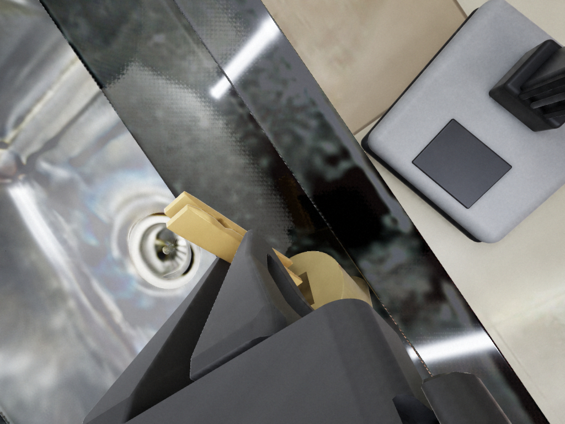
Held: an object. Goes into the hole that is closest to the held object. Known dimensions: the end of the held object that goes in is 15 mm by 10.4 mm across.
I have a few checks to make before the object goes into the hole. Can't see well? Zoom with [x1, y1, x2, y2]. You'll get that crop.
[230, 230, 340, 340]
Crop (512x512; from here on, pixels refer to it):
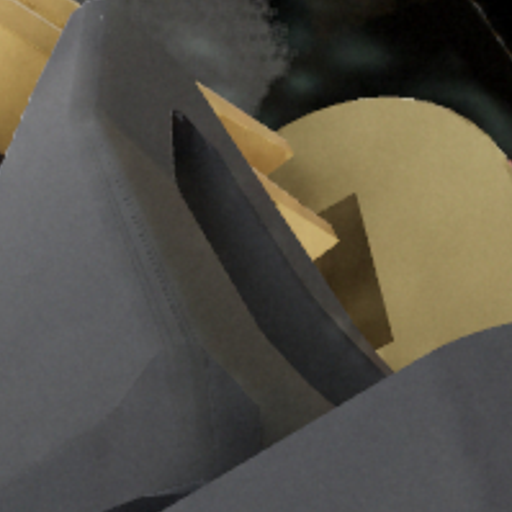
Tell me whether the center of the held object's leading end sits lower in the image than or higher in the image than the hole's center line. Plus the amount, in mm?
4.1 mm higher
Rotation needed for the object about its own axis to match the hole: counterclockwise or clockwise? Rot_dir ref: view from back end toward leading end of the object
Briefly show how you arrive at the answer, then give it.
Across its leading end, its midline runs from (242, 241) to (312, 189)
Matched to the hole, that would run from (240, 236) to (314, 194)
So it's rolled about 8° counterclockwise
Answer: clockwise
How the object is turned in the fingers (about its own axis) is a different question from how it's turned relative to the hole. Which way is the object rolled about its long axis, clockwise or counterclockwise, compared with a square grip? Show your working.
Across its leading end, its midline runs from (242, 241) to (312, 189)
Square in the fingers, that would run from (241, 238) to (313, 192)
So it's rolled about 5° counterclockwise
Answer: counterclockwise
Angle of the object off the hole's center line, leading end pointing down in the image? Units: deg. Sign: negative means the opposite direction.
-6
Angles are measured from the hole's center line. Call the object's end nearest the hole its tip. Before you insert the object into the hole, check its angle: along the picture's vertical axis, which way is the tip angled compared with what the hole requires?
Up
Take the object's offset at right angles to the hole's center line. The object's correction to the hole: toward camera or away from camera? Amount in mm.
Toward camera, 6.7 mm.
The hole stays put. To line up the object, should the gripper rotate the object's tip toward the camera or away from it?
Rotate the tip 12° toward the camera.
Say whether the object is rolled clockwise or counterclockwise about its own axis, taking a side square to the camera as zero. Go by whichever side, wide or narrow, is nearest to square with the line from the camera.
clockwise
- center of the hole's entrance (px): (313, 295)
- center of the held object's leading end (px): (277, 215)
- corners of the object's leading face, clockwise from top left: (219, 191), (286, 140), (339, 241), (267, 295)
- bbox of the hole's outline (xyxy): [242, 191, 394, 407]
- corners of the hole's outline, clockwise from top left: (242, 255), (355, 191), (394, 341), (267, 407)
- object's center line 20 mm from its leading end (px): (181, 158)
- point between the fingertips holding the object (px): (79, 75)
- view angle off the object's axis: 36°
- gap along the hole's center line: 5.8 mm
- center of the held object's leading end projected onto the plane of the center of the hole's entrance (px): (304, 240)
